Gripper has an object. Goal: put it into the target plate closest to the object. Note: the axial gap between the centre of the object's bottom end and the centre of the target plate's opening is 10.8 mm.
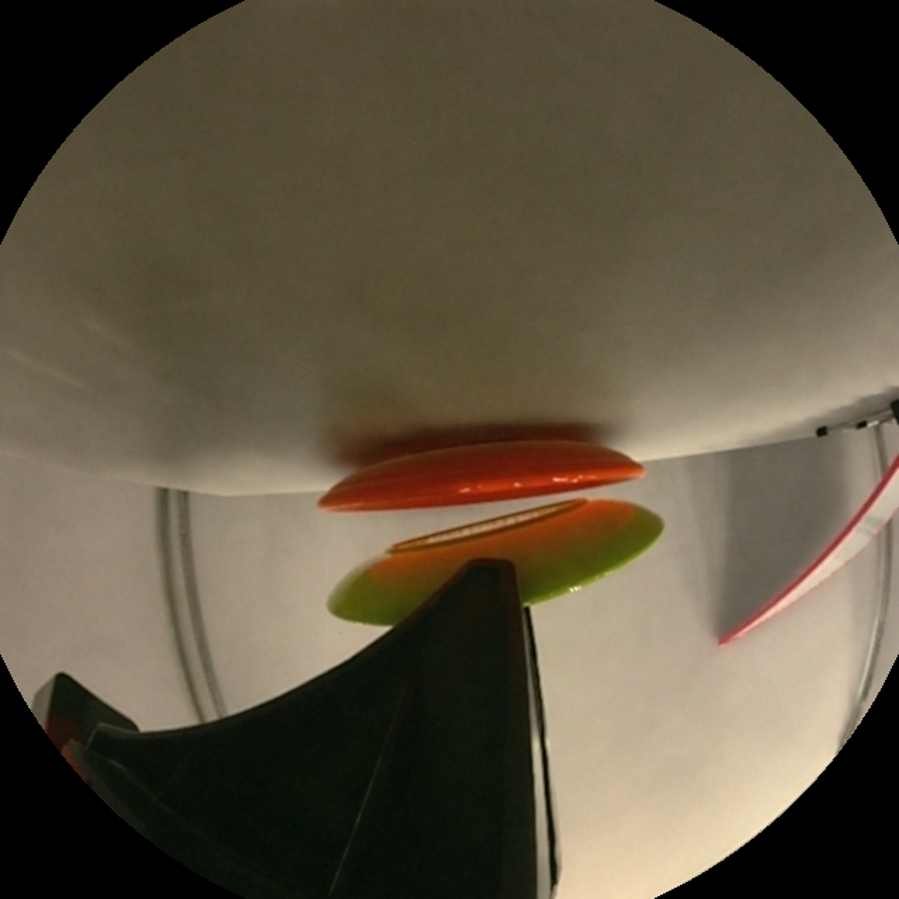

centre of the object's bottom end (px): [485, 523]
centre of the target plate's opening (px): [482, 500]
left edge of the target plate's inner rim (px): [339, 512]
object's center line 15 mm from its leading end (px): [493, 554]
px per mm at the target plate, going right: 2.1
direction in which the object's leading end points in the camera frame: [-0.23, -0.96, 0.19]
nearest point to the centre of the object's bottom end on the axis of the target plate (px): [484, 522]
